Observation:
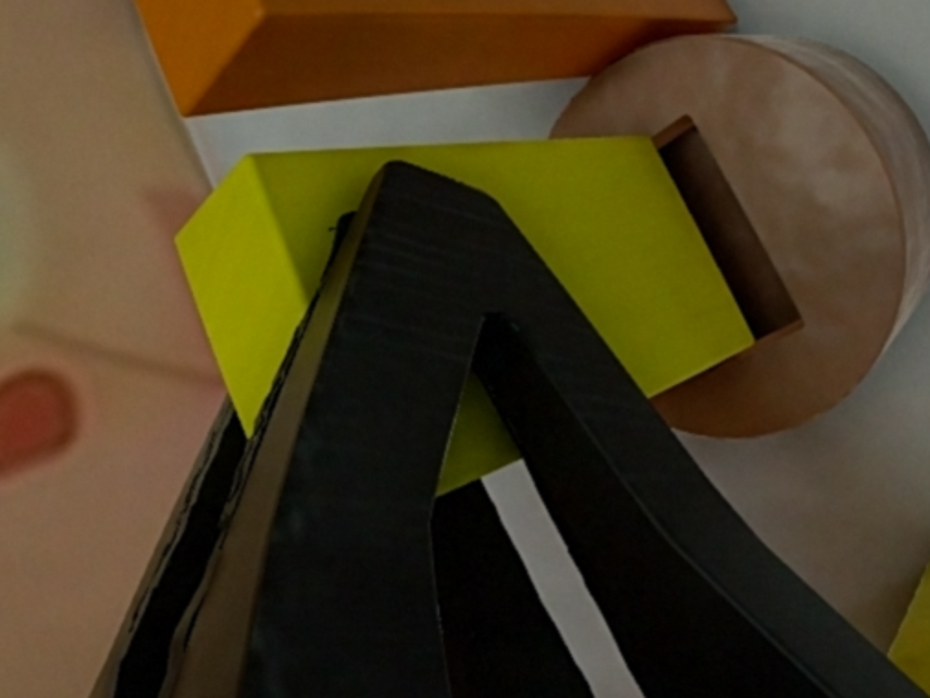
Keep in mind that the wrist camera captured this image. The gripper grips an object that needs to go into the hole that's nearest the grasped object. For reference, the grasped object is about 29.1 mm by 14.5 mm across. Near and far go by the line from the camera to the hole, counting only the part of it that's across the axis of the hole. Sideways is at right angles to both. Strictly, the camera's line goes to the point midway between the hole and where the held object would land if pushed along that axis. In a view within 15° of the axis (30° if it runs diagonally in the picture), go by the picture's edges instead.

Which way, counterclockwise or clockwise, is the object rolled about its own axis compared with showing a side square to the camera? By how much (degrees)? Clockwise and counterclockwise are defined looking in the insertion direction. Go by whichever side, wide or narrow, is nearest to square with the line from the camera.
14 degrees counterclockwise
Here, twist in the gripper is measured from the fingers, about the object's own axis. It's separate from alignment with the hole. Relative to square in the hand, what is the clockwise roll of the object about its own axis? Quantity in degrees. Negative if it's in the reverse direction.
6
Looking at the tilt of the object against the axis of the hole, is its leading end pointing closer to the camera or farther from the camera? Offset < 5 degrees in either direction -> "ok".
ok
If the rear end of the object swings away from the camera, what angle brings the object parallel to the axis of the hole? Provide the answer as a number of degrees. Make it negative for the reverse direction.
-1
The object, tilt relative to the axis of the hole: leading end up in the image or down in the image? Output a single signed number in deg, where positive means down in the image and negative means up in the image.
5
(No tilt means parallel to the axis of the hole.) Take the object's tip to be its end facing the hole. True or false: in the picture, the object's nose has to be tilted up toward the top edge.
True
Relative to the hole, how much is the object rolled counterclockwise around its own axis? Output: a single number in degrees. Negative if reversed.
1
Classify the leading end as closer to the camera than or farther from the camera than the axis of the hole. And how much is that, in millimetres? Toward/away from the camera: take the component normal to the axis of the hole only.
4.6 mm farther
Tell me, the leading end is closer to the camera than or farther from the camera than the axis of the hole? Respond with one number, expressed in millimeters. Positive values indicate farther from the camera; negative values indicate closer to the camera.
4.6
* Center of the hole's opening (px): (699, 246)
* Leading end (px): (660, 262)
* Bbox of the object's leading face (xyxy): [571, 133, 758, 387]
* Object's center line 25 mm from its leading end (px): (539, 294)
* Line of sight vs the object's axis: 31 degrees
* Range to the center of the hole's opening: 11.4 cm
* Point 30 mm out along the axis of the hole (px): (572, 308)
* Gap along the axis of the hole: 2.7 mm
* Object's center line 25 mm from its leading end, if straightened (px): (550, 314)
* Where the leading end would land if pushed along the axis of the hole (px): (669, 257)
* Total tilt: 5 degrees
